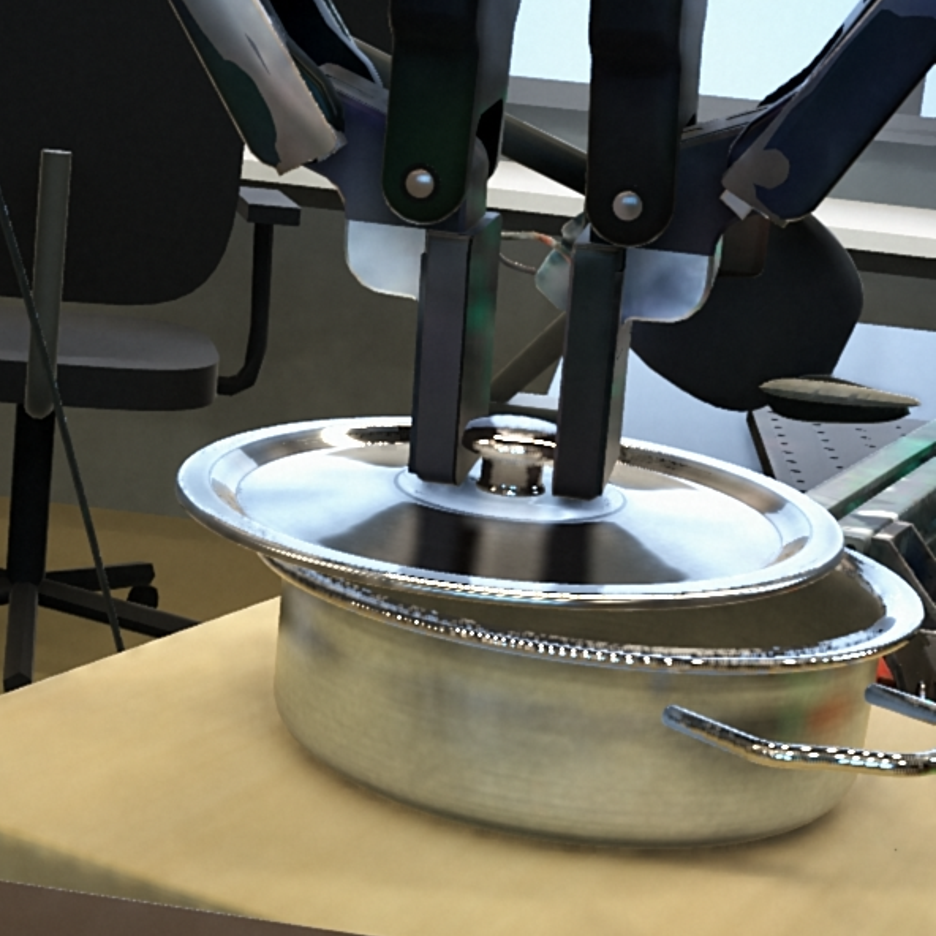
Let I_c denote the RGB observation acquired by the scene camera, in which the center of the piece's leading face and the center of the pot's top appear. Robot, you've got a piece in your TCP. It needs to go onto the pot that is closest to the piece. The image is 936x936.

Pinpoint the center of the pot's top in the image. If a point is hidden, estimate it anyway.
(585, 553)
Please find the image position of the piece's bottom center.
(508, 511)
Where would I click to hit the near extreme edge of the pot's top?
(581, 650)
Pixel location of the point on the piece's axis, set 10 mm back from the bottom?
(514, 446)
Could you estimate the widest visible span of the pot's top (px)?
676 px
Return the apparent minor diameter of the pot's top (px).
164 px
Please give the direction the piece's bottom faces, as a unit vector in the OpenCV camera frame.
[-0.08, 0.97, 0.24]
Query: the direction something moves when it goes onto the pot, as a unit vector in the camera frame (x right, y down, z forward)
[-0.11, 0.97, 0.21]
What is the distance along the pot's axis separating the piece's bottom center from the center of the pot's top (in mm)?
4.7 mm
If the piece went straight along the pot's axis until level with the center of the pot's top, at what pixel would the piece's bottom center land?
(504, 542)
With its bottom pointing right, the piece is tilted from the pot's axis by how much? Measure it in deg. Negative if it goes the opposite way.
1
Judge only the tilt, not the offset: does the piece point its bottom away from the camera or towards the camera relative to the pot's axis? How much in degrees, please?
Away, 2°
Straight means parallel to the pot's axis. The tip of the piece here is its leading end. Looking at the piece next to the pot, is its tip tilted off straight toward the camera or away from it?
Its tip is tilted off away from the camera.
